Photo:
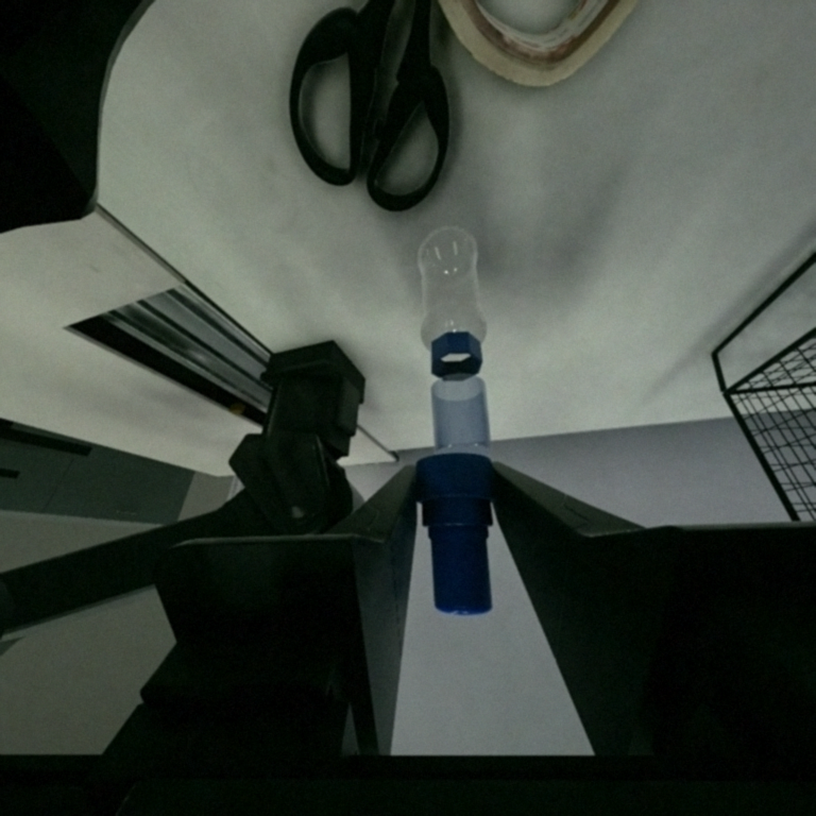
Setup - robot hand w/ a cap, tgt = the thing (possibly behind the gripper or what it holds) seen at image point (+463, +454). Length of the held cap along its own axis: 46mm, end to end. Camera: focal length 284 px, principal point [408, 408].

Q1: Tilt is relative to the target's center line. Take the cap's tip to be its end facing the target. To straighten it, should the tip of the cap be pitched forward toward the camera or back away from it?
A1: The tip should be pitched back away from the camera.
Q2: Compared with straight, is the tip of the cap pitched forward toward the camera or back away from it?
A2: The tip is pitched forward toward the camera.
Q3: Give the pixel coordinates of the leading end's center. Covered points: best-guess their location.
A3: [452, 463]
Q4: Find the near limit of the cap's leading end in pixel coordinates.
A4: [451, 452]
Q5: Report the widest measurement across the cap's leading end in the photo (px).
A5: 76 px
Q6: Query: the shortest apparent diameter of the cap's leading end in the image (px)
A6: 20 px
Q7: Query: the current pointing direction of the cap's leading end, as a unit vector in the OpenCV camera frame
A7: [0.00, -0.90, 0.44]
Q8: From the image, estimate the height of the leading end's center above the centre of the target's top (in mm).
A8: 2.8 mm
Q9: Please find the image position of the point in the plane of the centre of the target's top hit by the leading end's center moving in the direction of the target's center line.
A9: [452, 455]
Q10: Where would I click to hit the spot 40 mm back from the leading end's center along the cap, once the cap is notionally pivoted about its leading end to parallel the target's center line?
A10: [460, 590]
